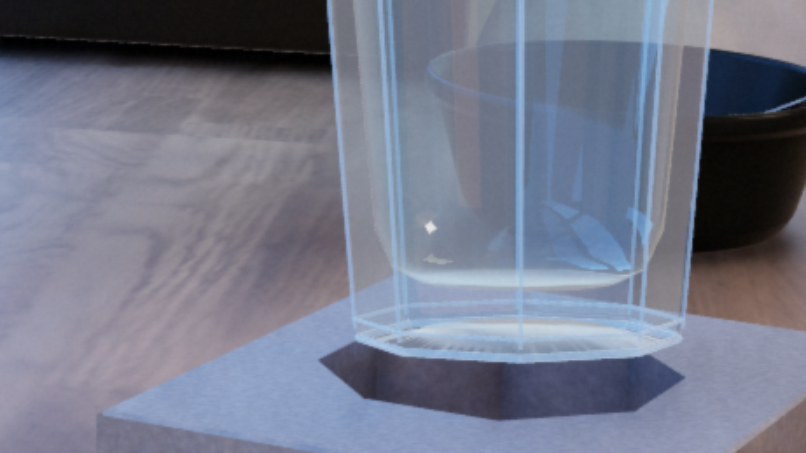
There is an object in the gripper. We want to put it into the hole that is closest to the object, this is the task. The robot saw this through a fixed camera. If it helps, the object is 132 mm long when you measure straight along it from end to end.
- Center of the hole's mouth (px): [501, 368]
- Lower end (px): [518, 343]
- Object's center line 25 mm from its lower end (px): [519, 211]
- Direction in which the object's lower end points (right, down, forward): [-0.01, 0.99, 0.14]
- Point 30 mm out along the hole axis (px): [509, 212]
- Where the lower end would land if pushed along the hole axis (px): [517, 364]
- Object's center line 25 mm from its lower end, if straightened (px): [525, 214]
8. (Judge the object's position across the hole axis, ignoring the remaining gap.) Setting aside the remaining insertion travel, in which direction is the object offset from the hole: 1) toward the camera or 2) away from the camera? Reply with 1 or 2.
2
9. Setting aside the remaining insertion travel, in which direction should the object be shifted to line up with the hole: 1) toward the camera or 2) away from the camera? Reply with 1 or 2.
1
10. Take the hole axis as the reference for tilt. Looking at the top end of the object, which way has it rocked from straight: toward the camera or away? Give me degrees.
Away from the camera, 7°
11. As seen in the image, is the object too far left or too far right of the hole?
Too far right
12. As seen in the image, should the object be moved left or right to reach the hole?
Left
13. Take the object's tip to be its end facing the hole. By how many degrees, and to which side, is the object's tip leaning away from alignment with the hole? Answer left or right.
2 degrees, right
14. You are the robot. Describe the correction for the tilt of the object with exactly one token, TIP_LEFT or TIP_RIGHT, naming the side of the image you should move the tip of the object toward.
TIP_LEFT
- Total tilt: 8°
